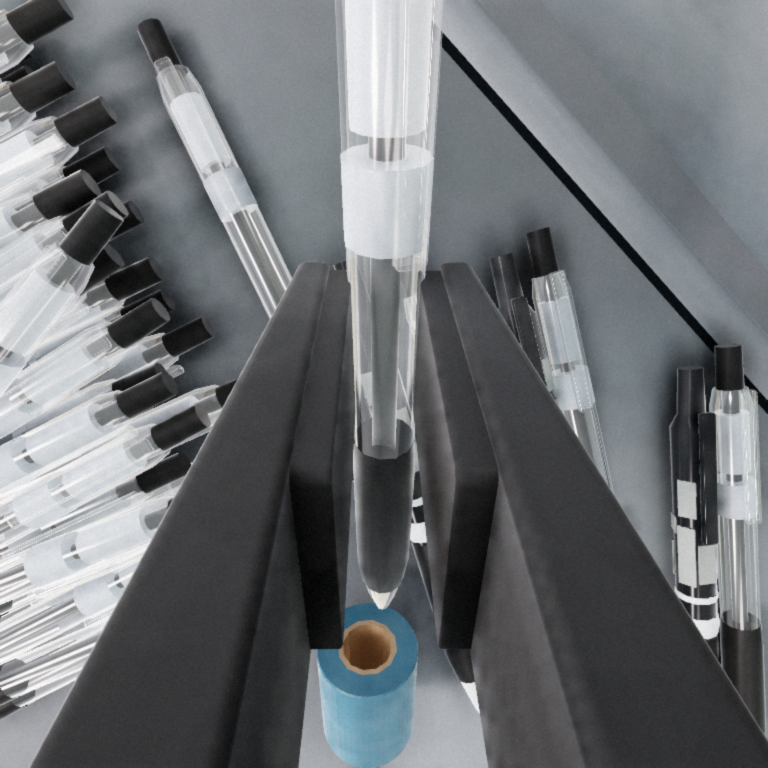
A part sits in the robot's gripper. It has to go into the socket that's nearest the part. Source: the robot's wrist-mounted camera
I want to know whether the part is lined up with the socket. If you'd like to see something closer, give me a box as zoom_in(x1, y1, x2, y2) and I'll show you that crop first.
zoom_in(230, 480, 480, 730)
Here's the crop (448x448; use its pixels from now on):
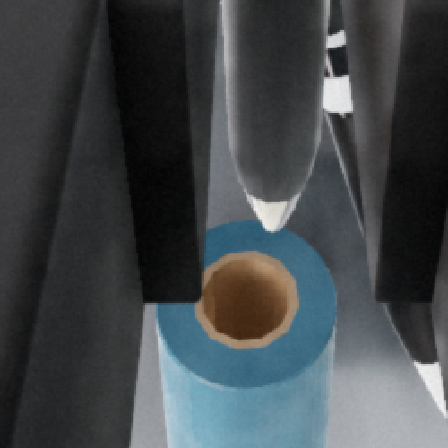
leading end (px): (273, 224)
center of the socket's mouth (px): (246, 297)
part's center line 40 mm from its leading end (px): (274, 36)
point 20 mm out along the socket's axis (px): (245, 203)
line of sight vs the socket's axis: 33 deg
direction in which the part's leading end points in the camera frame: [-0.01, 0.77, 0.64]
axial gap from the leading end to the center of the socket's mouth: 15.8 mm
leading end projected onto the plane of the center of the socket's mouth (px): (272, 297)
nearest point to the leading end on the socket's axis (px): (245, 225)
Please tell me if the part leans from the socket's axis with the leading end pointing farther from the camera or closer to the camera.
farther
